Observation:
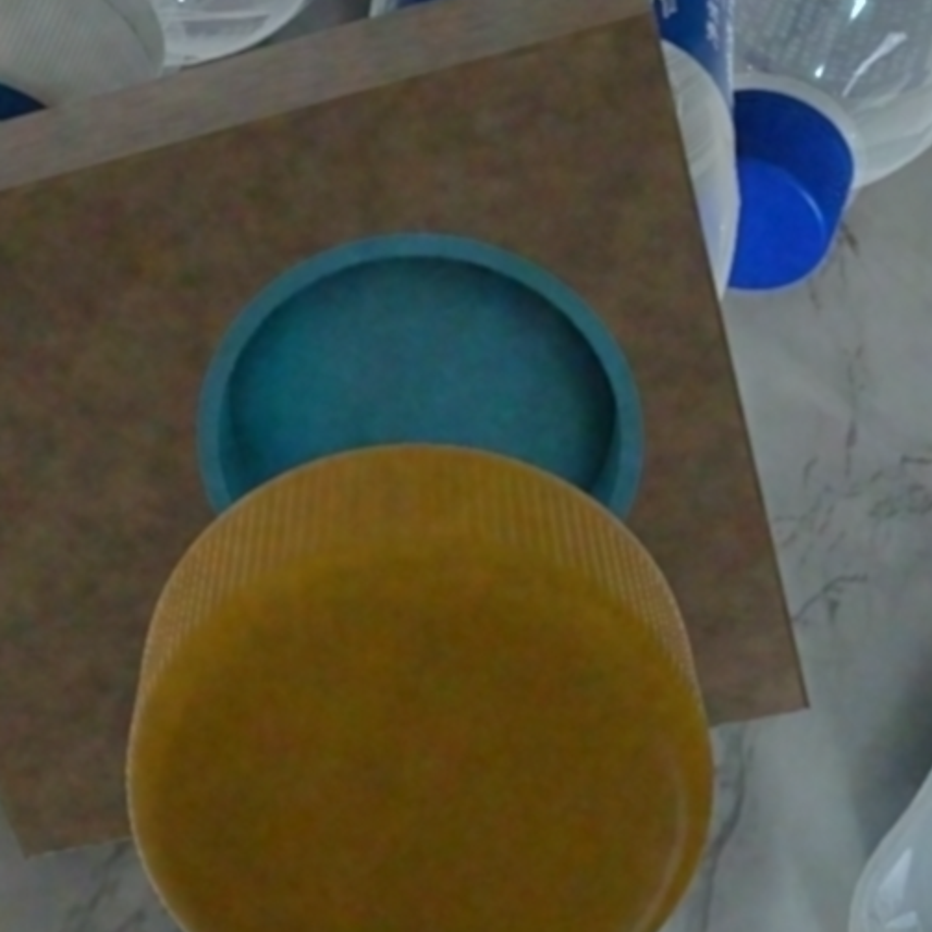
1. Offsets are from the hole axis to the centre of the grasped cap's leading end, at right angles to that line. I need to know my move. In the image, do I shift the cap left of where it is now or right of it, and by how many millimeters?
Left of it, 1.2 mm
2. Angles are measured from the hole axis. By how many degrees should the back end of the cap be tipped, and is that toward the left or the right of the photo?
3°, toward the left.
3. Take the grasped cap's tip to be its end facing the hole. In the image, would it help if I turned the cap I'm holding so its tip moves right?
Yes
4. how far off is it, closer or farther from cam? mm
closer, 7.3 mm
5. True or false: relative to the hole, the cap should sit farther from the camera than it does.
True
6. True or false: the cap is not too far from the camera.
True
